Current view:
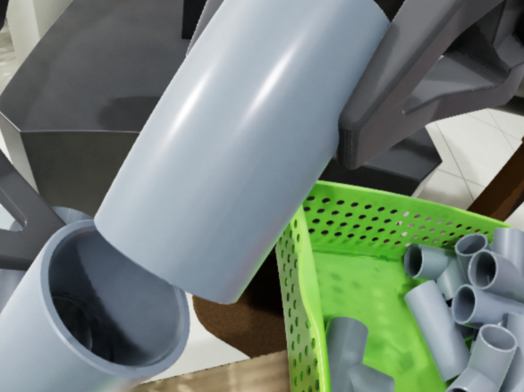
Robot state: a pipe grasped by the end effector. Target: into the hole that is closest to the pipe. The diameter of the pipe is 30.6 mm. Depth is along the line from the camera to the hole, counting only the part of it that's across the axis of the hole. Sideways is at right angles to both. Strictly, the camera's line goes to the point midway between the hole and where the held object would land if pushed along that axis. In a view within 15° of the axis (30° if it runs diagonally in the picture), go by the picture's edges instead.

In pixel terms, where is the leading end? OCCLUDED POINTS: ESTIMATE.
(167, 256)
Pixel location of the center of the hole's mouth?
(122, 291)
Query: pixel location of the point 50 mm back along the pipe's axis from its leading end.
(306, 34)
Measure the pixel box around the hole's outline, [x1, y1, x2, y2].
[49, 227, 182, 365]
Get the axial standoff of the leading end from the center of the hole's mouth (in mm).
15 mm
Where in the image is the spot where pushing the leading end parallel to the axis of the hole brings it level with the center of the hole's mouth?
(125, 291)
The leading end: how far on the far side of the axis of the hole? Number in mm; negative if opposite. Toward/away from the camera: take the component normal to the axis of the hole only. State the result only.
1
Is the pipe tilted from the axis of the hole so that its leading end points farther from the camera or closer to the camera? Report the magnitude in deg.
closer, 24°
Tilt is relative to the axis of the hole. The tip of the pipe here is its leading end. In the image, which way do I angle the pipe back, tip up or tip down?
Tip up
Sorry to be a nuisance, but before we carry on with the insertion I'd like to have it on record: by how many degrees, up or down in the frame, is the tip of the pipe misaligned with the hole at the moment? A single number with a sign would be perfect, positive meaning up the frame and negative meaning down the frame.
-19°
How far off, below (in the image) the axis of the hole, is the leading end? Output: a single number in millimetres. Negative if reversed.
0
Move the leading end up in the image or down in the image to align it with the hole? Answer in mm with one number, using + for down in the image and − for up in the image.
0
